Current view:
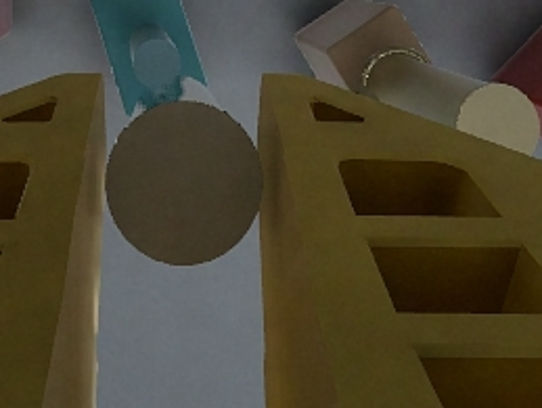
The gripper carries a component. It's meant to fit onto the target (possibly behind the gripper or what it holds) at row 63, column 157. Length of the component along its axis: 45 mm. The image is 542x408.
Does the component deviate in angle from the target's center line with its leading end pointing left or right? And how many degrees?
right, 3 degrees
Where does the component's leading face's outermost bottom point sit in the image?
[176, 163]
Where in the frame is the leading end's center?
[176, 118]
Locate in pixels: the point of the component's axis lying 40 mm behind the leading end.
[183, 172]
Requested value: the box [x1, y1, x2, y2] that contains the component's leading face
[134, 75, 219, 162]
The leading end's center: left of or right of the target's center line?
right
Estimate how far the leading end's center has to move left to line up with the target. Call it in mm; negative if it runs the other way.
1.0
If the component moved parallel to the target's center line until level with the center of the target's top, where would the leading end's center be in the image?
[162, 80]
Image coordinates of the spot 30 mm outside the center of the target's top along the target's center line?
[167, 88]
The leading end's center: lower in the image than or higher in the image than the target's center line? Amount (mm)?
lower, 3.3 mm
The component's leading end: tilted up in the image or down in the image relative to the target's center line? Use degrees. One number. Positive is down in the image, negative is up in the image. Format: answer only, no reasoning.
4
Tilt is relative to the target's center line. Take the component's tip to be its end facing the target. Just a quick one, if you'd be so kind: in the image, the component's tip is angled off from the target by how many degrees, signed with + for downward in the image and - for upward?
+4°
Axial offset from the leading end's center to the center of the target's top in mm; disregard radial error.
Can't tell exactly when looking along the axis: probably 25 to 42 mm. A side view would settle it.
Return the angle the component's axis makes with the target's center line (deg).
5 degrees
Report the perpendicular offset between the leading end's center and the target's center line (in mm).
3.4 mm
